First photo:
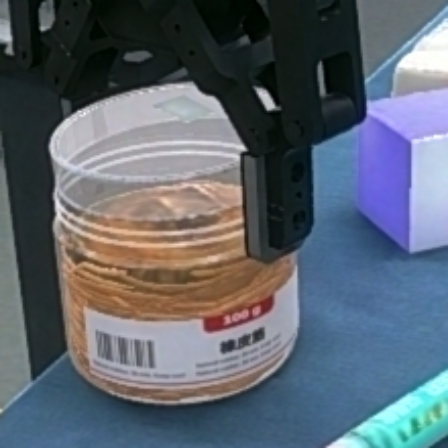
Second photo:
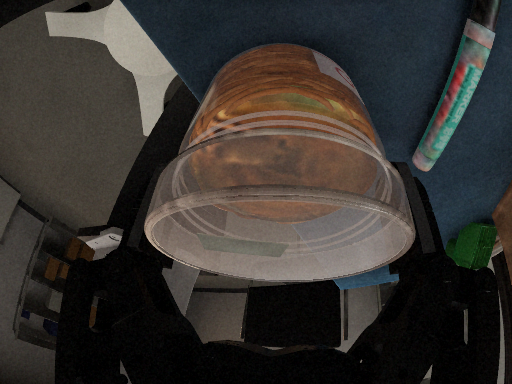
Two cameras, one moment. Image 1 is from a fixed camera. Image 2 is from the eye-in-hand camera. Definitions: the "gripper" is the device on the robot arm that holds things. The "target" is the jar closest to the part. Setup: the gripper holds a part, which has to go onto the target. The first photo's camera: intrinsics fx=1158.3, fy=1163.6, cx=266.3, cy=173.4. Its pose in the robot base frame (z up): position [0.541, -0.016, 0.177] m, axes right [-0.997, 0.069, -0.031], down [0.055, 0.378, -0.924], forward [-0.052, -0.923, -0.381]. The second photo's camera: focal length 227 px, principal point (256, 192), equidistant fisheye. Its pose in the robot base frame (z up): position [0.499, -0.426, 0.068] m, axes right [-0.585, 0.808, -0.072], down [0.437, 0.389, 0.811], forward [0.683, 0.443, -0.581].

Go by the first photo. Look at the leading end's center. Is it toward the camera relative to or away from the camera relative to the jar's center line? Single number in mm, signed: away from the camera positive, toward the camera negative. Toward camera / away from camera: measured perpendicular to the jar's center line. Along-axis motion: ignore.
2.5
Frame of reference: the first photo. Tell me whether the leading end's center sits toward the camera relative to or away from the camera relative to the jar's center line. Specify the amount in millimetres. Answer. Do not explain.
Away, 2.5 mm
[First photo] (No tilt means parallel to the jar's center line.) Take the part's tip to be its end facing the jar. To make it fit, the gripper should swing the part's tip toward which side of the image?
Left
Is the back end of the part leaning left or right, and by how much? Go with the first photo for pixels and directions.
Left, 4°
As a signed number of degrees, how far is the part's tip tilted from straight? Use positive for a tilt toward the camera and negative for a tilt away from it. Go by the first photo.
-2°
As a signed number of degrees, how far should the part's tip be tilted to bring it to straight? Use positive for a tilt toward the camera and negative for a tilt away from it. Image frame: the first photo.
+2°
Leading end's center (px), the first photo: (178, 165)
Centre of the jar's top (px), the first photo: (173, 182)
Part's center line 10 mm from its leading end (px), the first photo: (174, 138)
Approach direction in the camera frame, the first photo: [0.03, 0.92, 0.38]
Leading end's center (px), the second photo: (280, 220)
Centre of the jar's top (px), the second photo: (281, 212)
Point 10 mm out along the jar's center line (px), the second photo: (281, 238)
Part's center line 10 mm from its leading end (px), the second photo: (279, 248)
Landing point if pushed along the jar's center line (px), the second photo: (280, 207)
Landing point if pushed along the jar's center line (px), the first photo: (179, 178)
